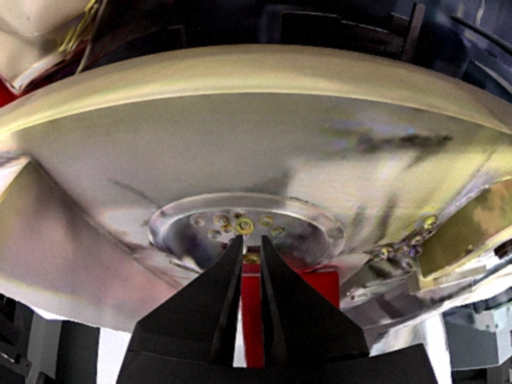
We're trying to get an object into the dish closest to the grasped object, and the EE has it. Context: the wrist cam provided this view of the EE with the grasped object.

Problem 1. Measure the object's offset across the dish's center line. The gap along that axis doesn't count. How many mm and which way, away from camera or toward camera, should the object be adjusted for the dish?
5 mm away from the camera.
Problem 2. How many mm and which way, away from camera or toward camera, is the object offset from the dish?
5 mm toward the camera.
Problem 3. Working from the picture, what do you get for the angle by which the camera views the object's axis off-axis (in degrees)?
70°
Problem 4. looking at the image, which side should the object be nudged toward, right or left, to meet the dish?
left
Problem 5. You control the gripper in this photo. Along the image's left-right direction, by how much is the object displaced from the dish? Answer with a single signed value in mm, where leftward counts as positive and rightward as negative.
-4 mm
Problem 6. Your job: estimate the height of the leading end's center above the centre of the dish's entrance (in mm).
3 mm
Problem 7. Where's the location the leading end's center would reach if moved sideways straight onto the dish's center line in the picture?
(245, 258)
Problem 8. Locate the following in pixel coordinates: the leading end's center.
(251, 255)
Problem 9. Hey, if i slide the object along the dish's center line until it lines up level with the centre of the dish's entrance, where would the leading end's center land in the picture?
(252, 251)
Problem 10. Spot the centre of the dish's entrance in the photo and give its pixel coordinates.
(245, 254)
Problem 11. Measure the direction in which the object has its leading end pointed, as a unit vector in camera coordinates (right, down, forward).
[0.02, -0.81, 0.59]
